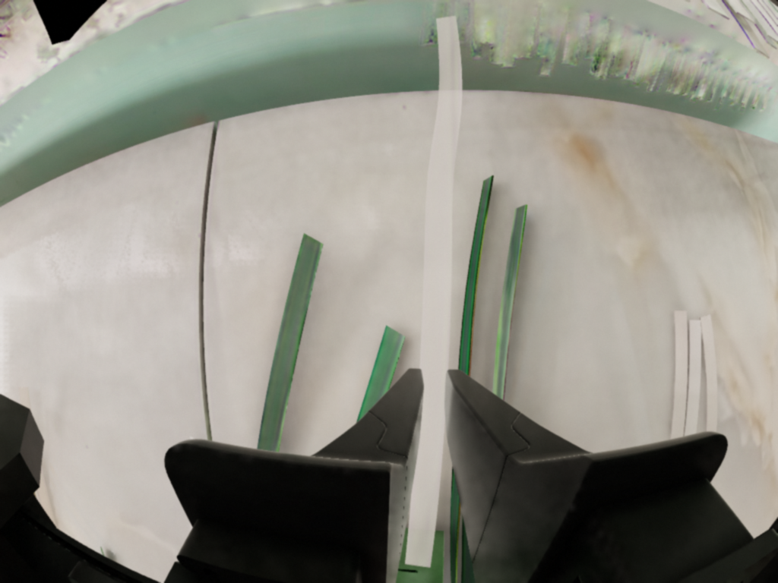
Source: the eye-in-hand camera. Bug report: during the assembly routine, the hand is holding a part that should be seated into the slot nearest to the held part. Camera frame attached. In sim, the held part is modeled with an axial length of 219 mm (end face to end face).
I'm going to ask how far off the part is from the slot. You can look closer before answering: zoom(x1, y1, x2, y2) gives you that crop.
zoom(370, 473, 480, 583)
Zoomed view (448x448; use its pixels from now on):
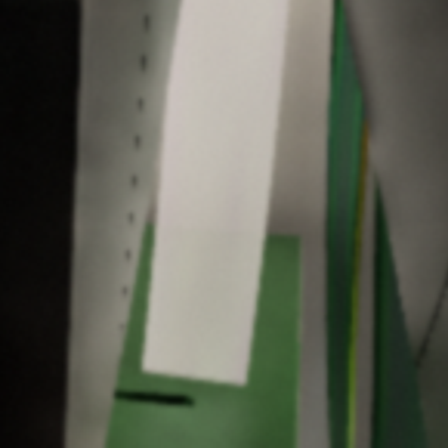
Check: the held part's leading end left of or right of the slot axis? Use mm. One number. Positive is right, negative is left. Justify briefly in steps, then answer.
Leading end at [193, 377], slot at [133, 395]
Gap along the axis ≈ 0.8 mm
Pushed straight in, it lands at [192, 385]
Its miss has a component of 58.1 px right
Scale that way ≈ 11.92 px/mm
Offset = 58.1 / 11.92 = 4.9 mm
Final answer: +4.9
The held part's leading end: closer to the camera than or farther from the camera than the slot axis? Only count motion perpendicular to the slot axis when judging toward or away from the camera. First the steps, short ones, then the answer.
Leading end at [193, 377], slot at [133, 395]
Gap along the axis ≈ 0.8 mm
Pushed straight in, it lands at [192, 385]
Its miss has a component of 15.3 px farther from the camera
Scale that way ≈ 6.21 px/mm
Offset = 15.3 / 6.21 = 2.5 mm
Final answer: farther
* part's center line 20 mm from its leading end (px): [219, 189]
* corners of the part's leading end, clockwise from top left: [143, 367], [245, 383], [244, 387], [141, 371]
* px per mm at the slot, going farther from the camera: 6.3
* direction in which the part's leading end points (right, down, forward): [-0.08, 0.99, -0.13]
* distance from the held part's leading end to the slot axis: 5.5 mm
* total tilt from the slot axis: 2 deg
